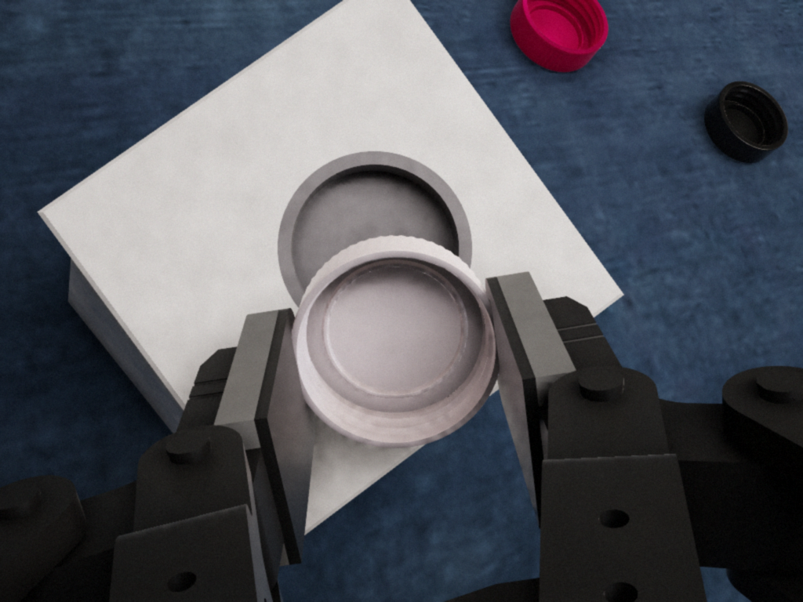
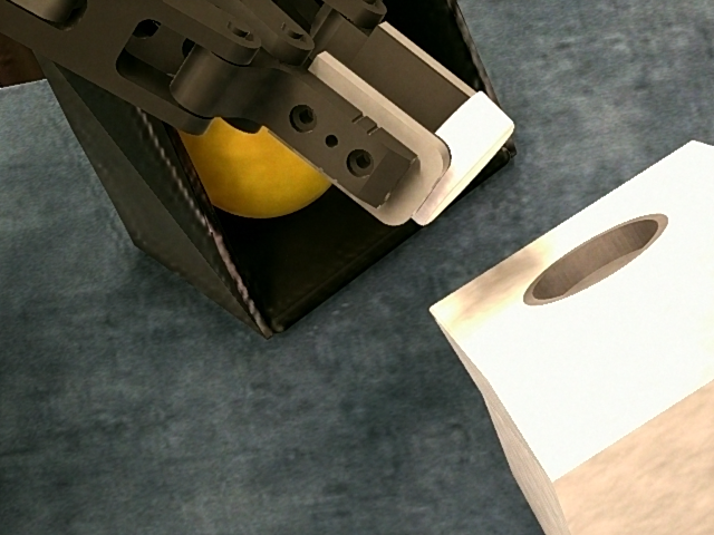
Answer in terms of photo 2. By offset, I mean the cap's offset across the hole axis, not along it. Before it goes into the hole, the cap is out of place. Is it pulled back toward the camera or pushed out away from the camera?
Pushed out
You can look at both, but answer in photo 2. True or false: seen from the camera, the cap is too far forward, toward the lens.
False
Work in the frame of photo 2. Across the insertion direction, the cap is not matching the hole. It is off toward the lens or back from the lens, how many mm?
Back from the lens, 7 mm.
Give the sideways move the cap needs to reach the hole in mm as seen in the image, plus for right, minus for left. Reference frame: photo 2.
+15 mm
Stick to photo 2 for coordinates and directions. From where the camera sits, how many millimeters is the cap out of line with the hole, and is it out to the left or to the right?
15 mm, to the left
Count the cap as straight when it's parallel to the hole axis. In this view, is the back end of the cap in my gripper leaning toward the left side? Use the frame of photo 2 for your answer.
Yes
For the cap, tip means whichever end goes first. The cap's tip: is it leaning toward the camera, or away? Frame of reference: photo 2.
toward
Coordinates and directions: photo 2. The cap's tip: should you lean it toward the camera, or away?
away
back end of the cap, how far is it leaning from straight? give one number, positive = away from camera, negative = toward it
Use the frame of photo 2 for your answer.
+13.3°
